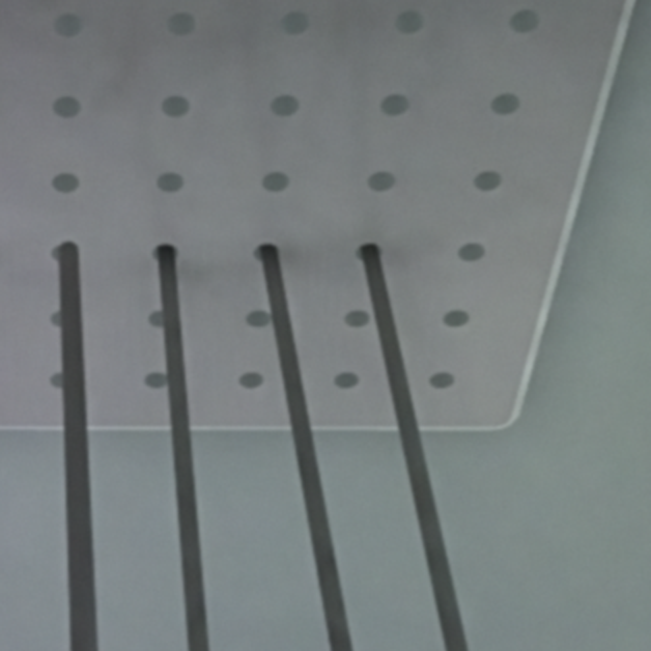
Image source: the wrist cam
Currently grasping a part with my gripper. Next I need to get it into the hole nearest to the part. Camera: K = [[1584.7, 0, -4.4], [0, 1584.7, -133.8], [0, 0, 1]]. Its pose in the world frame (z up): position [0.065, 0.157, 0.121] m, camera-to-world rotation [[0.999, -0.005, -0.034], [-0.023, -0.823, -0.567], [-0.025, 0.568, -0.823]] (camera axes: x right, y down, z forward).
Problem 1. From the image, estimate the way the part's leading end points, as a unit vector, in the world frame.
[-0.01, -0.19, -0.98]

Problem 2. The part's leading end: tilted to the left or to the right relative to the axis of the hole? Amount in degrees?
1° left

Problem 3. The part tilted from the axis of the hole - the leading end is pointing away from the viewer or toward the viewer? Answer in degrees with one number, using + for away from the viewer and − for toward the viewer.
11

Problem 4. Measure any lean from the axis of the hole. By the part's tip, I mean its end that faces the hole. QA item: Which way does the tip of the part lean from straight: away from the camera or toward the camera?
The tip leans 11° away from the camera.

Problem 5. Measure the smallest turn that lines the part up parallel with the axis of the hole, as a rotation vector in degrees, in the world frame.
[11, -1, 0]

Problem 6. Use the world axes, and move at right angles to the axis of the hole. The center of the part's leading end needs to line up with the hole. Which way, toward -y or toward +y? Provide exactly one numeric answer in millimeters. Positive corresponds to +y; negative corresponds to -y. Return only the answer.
0.4

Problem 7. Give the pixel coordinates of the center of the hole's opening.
(67, 107)

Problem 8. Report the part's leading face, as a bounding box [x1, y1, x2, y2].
[58, 236, 78, 253]

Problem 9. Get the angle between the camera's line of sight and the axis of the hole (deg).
43

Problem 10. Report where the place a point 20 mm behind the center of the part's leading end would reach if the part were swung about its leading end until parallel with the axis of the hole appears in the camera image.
(71, 455)

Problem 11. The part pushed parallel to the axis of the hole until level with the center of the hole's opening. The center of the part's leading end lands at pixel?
(66, 110)
